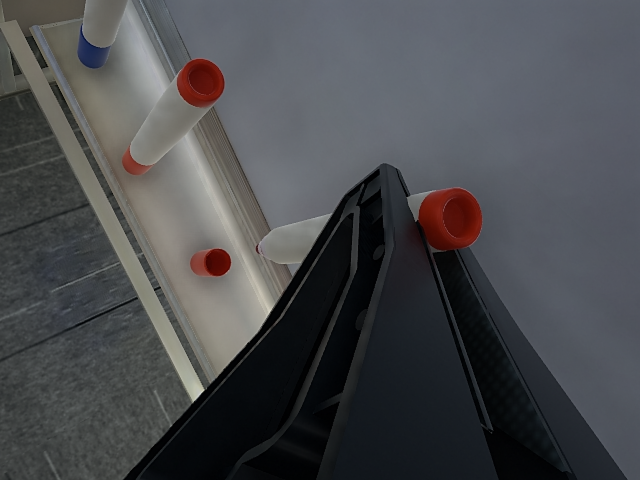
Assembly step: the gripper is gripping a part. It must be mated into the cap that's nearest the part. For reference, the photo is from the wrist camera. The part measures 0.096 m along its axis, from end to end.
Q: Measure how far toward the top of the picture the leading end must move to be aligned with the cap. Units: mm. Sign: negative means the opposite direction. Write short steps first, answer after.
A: Leading end at (257, 249), cap at (217, 262)
Gap along the axis ≈ 30.3 mm
Pushed straight in, it lands at (230, 252)
Its miss has a component of 9.1 px toward the top of the picture
Scale that way ≈ 2.65 px/mm
Offset = 9.1 / 2.65 = 3.4 mm
Answer: -3.4
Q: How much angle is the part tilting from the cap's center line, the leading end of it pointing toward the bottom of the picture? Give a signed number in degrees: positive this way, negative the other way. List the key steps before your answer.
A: Leading end at (257, 249)
50 mm back along its center line: (328, 238)
If it were straight, that would be at (329, 241)
The difference has a component of 3.5 px toward the top of the picture
At about 4.15 px/mm, that's 3.5 / 4.15 = 0.8 mm
Its rear end leans asin(0.8 / 50) = 1° that way, so its leading end points toward the bottom of the picture
Answer: +1
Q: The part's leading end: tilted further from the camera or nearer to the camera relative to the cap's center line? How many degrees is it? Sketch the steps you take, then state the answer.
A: If it were straight, the part would be seen about 20° from end-on
It's seen about 20° from end-on
Its rear end leans 20 - 20 = 0°
Answer: 0°
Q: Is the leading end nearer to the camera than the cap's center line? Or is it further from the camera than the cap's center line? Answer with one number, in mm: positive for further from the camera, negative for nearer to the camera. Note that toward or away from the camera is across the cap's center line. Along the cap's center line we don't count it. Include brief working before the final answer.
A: Leading end at (257, 249), cap at (217, 262)
Gap along the axis ≈ 30.3 mm
Pushed straight in, it lands at (230, 252)
Its miss has a component of 13.3 px further from the camera
Scale that way ≈ 2.59 px/mm
Offset = 13.3 / 2.59 = 5.1 mm
Answer: +5.1
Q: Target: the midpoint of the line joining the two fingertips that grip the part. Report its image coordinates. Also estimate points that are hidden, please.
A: (393, 202)
